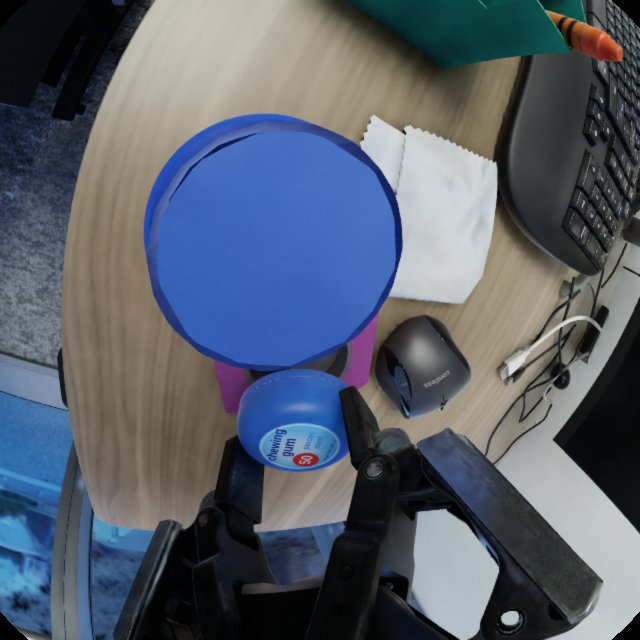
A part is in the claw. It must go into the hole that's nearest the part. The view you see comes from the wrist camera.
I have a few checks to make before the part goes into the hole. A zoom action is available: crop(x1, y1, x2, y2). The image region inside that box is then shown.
crop(150, 240, 390, 480)
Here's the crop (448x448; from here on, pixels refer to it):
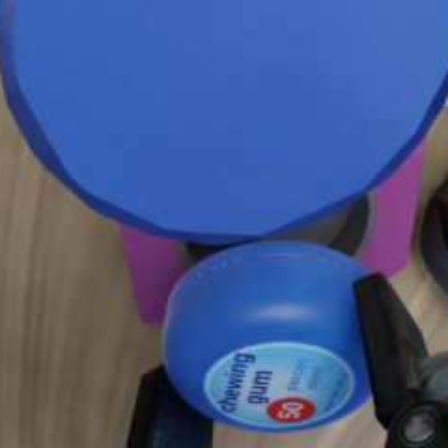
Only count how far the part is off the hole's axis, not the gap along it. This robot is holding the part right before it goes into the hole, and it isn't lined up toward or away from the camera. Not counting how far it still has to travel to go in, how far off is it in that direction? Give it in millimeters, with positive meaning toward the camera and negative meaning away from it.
+3.9 mm
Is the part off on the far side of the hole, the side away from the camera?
No
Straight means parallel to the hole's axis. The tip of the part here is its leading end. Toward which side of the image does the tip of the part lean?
Right
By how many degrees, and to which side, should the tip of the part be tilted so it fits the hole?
15° to the left
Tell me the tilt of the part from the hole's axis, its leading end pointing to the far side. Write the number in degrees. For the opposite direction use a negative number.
+5
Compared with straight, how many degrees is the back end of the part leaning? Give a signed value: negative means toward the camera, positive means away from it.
-5°
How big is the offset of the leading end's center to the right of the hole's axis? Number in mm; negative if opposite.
-10.6
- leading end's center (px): x=277, y=321
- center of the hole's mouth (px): x=280, y=233
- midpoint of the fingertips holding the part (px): x=276, y=338
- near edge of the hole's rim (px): x=250, y=158
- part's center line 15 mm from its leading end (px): x=279, y=369
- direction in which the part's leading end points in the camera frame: [-0.08, -0.49, 0.87]
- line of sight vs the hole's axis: 41 deg
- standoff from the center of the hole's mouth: 34.5 mm
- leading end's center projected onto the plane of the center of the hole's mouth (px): x=243, y=238
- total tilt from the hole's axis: 15 deg
